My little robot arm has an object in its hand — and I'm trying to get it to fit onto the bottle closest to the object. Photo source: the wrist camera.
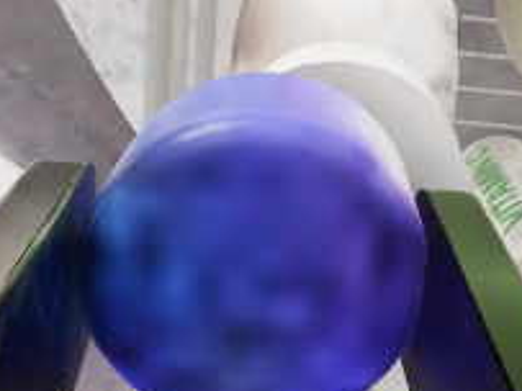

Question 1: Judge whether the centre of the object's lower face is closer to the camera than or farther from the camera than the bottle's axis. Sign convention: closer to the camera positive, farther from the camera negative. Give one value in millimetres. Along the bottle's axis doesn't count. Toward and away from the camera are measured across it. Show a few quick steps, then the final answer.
Leading end at (261, 219), bottle at (333, 195)
Gap along the axis ≈ 5.2 mm
Pushed straight on, it lands at (264, 204)
Its miss has a component of 18.5 px farther from the camera
Scale that way ≈ 6.89 px/mm
Offset = 18.5 / 6.89 = 2.7 mm
So: -2.7
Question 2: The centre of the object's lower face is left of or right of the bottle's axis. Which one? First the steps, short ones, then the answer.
Leading end at (261, 219), bottle at (333, 195)
Gap along the axis ≈ 5.2 mm
Pushed straight on, it lands at (264, 204)
Its miss has a component of 67.1 px left
Scale that way ≈ 7.41 px/mm
Offset = 67.1 / 7.41 = 9.1 mm
So: left
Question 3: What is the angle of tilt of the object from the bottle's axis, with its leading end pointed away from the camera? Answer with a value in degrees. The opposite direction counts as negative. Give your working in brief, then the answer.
Leading end at (261, 219)
10 mm back along its center line: (257, 261)
If it were straight, that would be at (252, 254)
The difference has a component of 6.9 px farther from the camera
At about 7.79 px/mm, that's 6.9 / 7.79 = 0.9 mm
Its rear end leans asin(0.9 / 10) = 5° that way, so its leading end points closer to the camera
So: -5
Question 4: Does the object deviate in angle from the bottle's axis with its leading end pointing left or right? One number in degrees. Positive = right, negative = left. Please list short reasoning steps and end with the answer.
Leading end at (261, 219)
10 mm back along its center line: (257, 261)
If it were straight, that would be at (252, 254)
The difference has a component of 5.6 px right
At about 8.64 px/mm, that's 5.6 / 8.64 = 0.6 mm
Its rear end leans asin(0.6 / 10) = 3° that way, so its leading end points left
So: -3
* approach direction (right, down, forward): [0.05, -0.32, 0.95]
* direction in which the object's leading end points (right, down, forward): [-0.01, -0.41, 0.91]
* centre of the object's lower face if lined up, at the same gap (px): (333, 210)
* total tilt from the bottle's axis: 6 degrees
